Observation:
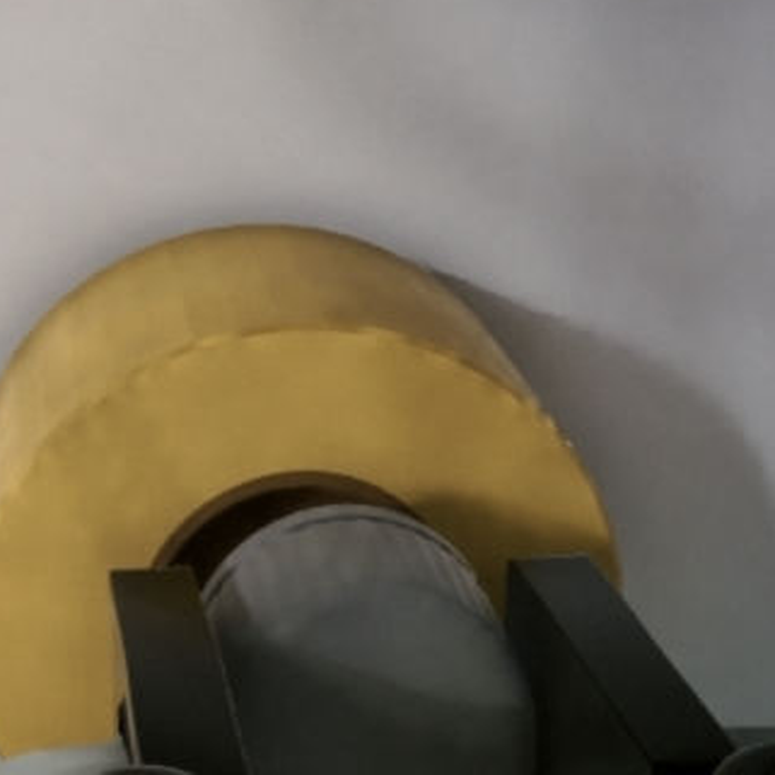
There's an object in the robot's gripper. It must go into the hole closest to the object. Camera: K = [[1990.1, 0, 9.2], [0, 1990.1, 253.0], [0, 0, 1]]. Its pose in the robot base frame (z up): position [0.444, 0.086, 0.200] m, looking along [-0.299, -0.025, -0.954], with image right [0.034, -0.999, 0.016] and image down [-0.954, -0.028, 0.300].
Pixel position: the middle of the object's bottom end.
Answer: (338, 664)
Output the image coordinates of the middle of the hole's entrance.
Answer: (296, 634)
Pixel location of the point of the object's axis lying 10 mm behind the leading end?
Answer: (358, 718)
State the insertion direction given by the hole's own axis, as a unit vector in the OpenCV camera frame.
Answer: [-0.02, -0.30, 0.95]
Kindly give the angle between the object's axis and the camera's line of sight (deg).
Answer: 27
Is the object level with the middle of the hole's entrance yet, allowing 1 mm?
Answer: No
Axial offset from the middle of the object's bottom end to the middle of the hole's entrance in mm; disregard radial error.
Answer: 15 mm
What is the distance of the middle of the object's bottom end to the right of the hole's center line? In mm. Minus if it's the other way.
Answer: 3
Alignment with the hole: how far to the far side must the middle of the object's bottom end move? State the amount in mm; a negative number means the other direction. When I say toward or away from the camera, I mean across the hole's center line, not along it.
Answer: 5
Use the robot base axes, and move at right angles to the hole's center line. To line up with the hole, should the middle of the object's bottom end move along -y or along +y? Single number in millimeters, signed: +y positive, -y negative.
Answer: 1
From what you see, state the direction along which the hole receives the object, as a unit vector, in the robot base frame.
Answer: [0.00, 0.00, -1.00]
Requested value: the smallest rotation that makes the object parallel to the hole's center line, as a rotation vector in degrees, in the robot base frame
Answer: [1, -4, 0]
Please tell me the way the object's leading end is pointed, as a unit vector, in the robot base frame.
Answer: [-0.06, -0.02, -1.00]
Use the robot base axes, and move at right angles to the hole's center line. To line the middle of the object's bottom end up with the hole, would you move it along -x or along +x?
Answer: -x
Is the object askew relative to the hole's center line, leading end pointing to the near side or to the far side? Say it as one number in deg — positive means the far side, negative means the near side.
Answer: 4
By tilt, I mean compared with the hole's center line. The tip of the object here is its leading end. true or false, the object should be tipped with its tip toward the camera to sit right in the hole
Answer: true
